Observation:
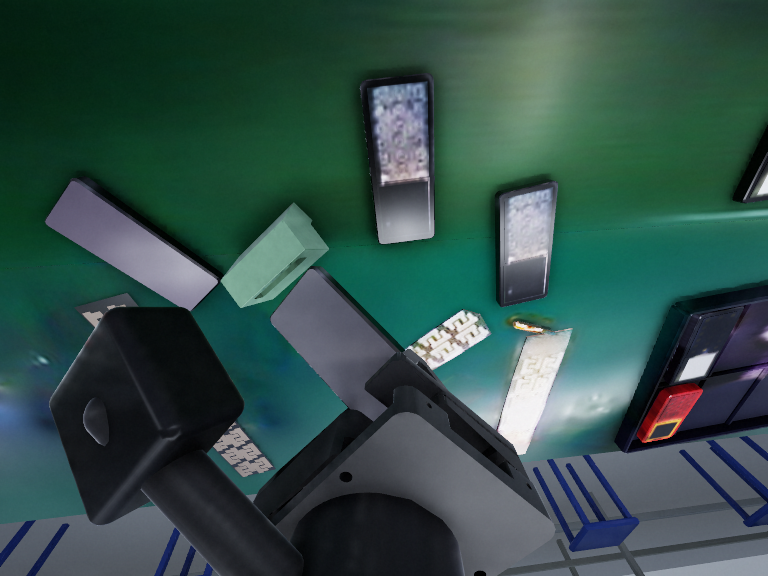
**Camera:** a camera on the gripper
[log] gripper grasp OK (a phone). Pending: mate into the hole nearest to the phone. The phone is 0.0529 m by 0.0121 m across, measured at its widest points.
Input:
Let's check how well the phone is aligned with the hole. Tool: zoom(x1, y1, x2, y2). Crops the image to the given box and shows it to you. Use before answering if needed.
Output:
zoom(190, 180, 490, 480)
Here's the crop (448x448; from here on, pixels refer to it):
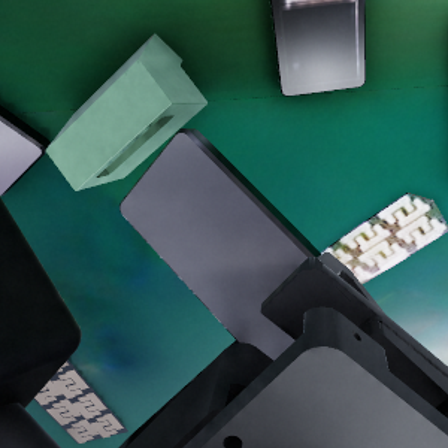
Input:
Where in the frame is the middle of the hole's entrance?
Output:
(134, 147)
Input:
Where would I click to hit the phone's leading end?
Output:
(153, 166)
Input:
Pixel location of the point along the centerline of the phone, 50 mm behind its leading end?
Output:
(227, 244)
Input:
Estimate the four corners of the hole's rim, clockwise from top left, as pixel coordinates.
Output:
(94, 178), (162, 116), (175, 115), (109, 175)
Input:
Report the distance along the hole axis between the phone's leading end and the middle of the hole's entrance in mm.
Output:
20.8 mm
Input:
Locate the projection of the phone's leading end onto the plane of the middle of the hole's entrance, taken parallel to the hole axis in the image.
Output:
(126, 131)
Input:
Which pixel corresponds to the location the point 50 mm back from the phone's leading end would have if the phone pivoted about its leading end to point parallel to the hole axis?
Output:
(217, 253)
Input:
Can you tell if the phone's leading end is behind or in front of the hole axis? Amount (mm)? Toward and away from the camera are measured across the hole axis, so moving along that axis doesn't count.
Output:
Hard to tell from this view: somewhere between 41.0 mm in front and 28.0 mm in front. I'd look again from closer, or from another side.
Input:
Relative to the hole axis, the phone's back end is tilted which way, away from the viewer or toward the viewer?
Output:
Toward
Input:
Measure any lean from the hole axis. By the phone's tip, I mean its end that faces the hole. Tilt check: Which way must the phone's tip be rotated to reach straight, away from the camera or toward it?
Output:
The tip must be rotated 9° toward the camera.
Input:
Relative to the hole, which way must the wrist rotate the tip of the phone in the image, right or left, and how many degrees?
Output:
Right, 6 degrees
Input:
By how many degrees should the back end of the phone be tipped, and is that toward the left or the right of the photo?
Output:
6°, toward the left.
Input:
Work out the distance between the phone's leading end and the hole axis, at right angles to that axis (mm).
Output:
30.5 mm
